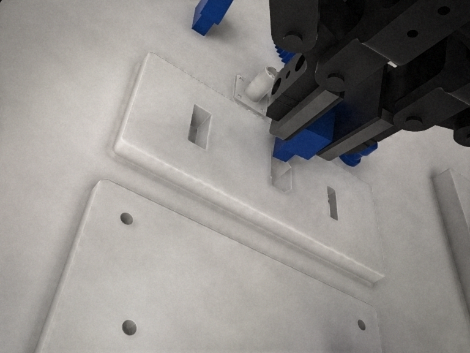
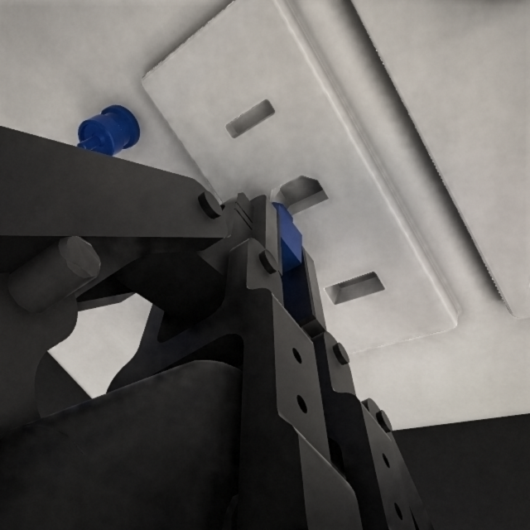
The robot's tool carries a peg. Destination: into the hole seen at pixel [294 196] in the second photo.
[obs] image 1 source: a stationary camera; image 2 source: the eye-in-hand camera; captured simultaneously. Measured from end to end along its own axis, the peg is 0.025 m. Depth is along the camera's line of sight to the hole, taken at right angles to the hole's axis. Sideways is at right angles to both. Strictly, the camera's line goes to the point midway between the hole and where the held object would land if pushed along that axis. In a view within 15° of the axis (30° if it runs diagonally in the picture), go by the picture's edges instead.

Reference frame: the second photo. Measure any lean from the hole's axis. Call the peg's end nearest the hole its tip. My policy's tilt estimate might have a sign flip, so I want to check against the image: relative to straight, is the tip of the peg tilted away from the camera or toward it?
The tip is tilted away from the camera.
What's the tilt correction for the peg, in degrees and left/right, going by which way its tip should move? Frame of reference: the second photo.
12.5° right
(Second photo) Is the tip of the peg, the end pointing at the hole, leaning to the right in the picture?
No
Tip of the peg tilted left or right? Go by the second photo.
Left
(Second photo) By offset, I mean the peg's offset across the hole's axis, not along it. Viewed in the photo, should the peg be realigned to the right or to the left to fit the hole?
Right
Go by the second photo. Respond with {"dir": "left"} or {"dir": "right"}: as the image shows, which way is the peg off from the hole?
{"dir": "left"}
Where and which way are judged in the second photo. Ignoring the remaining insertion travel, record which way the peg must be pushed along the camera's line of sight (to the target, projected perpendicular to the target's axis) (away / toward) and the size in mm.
Toward, 11.5 mm
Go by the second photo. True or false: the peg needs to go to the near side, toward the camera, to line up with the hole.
True
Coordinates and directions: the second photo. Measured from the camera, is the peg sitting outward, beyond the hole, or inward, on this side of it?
Outward
